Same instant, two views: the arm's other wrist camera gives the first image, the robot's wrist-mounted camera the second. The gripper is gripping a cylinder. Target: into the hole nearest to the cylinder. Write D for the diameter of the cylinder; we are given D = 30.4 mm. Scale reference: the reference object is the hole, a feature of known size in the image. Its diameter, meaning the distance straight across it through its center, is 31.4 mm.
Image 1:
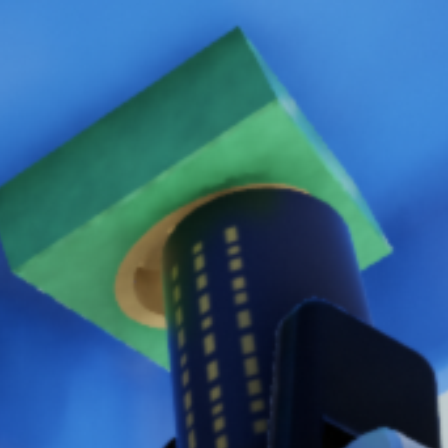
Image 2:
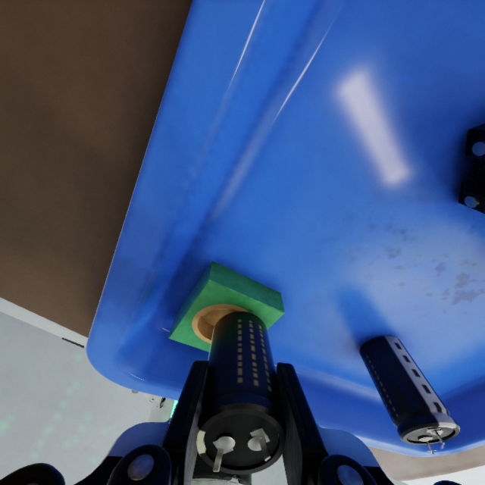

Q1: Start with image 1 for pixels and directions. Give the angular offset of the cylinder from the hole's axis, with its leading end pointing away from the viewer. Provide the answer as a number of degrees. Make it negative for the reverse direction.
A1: 13

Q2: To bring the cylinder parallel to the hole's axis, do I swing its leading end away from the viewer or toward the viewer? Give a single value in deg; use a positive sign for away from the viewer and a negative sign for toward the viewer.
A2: -13

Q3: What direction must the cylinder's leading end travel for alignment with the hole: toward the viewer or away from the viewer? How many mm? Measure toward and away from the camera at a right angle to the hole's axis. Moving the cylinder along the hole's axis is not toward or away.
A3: 7.9 mm away

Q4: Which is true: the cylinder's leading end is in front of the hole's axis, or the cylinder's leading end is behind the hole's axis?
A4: in front

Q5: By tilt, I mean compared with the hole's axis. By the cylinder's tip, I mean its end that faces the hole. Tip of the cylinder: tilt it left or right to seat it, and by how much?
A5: Left by 11°

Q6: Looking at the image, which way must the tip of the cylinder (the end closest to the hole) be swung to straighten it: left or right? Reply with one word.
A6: left

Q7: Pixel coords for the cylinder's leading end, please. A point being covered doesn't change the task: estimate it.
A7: [256, 255]

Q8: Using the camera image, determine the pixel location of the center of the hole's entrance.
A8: [222, 261]

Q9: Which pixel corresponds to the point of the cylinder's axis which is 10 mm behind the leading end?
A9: [264, 302]

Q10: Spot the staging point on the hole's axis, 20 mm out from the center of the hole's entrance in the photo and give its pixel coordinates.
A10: [266, 358]

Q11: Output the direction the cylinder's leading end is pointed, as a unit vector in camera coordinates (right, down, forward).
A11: [-0.10, -0.76, 0.64]

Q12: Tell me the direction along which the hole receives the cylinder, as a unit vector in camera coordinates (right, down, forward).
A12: [-0.35, -0.81, 0.48]

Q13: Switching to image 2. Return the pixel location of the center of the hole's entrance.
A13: [224, 326]

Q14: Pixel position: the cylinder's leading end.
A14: [240, 334]

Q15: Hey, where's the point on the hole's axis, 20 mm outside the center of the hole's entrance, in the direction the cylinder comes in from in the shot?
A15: [221, 360]

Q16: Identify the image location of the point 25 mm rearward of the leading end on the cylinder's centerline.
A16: [240, 372]

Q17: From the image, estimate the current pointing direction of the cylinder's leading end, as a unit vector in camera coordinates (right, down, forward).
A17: [-0.02, -0.24, 0.97]

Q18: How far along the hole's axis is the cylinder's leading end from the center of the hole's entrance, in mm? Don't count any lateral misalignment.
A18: 6.7 mm

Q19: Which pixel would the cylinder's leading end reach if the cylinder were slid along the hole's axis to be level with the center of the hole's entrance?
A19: [240, 324]

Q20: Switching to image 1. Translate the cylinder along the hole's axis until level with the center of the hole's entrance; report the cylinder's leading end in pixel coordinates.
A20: [241, 223]
